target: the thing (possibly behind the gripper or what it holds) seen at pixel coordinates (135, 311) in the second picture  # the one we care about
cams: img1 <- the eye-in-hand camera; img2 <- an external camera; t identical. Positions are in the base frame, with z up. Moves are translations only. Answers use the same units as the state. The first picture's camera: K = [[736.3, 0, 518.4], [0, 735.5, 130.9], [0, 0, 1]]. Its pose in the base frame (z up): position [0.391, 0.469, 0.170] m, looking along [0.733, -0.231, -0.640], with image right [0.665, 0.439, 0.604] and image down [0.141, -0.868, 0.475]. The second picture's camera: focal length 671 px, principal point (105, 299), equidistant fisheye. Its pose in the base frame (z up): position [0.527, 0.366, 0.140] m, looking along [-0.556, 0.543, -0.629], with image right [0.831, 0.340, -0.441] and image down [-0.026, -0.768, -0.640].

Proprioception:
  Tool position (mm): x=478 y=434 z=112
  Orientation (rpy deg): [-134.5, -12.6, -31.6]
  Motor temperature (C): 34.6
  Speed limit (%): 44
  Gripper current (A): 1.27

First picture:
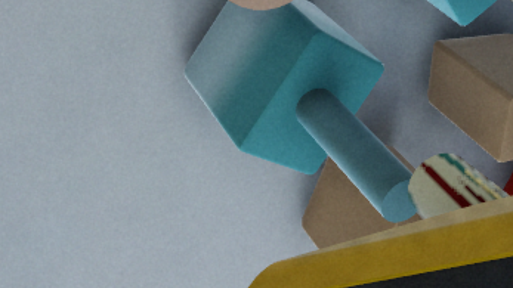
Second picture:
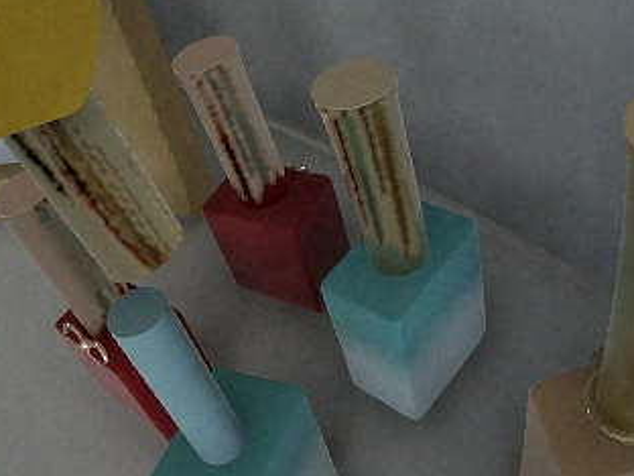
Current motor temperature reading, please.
34.6 C
